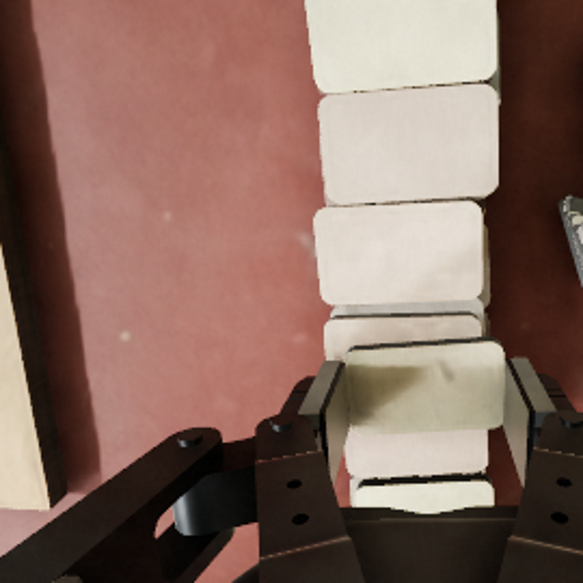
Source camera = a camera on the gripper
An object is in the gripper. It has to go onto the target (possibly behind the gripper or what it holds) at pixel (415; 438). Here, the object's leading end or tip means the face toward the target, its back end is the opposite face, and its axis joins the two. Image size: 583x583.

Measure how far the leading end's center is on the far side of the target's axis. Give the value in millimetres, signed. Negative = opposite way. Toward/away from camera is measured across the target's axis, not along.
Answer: -22.0
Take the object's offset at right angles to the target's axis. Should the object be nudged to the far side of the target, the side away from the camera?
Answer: Yes
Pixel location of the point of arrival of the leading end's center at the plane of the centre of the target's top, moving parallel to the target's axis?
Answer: (425, 376)
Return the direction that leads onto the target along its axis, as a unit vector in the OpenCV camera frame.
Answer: [0.02, -0.29, 0.96]
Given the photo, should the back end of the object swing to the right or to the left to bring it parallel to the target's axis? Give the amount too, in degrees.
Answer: 0°
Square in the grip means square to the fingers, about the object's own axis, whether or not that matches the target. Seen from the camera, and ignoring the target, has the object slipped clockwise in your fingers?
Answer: No
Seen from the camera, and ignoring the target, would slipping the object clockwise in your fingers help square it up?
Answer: Yes
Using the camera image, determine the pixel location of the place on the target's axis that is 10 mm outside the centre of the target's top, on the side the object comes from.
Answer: (415, 454)
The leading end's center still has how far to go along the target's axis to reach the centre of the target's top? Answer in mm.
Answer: 5.3 mm
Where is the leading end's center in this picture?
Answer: (425, 383)
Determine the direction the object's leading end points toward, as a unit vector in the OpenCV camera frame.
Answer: [0.02, -0.31, 0.95]
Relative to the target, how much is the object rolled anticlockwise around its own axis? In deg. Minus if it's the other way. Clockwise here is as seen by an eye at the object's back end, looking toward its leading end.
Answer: 0
